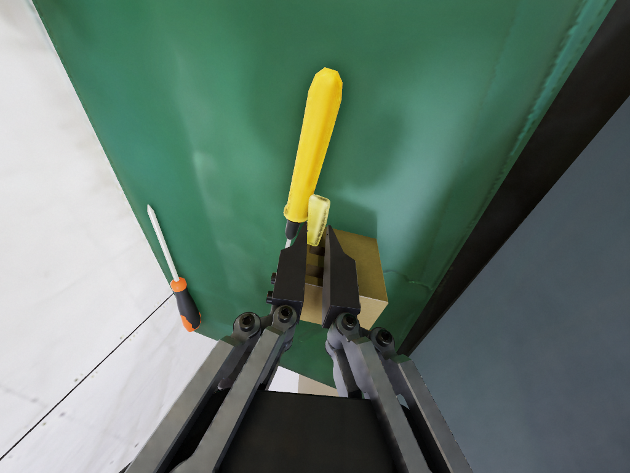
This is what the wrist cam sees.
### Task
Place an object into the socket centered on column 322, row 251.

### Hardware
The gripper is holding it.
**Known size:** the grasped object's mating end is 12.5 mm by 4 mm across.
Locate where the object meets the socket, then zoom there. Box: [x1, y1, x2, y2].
[240, 180, 350, 290]
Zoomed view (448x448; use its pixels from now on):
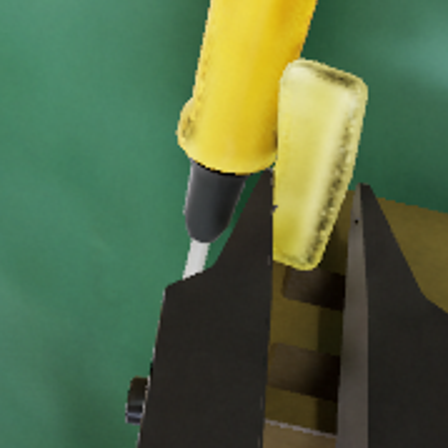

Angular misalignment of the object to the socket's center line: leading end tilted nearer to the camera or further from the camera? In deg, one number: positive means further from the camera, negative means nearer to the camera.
0

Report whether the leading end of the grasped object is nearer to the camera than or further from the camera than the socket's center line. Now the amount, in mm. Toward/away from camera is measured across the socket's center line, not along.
3.4 mm further

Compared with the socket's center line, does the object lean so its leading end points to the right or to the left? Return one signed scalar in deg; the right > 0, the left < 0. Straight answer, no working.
0

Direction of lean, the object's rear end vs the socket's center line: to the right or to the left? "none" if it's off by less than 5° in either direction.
none

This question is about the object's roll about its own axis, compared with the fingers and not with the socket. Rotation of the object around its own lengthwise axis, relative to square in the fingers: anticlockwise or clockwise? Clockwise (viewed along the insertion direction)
clockwise
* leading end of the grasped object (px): [285, 258]
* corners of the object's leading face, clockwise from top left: [259, 241], [318, 261], [312, 275], [252, 255]
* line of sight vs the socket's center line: 49°
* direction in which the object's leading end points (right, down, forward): [-0.21, 0.76, 0.61]
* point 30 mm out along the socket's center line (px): [384, 138]
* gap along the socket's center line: 0.9 mm
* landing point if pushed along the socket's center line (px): [284, 262]
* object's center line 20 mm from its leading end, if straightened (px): [311, 160]
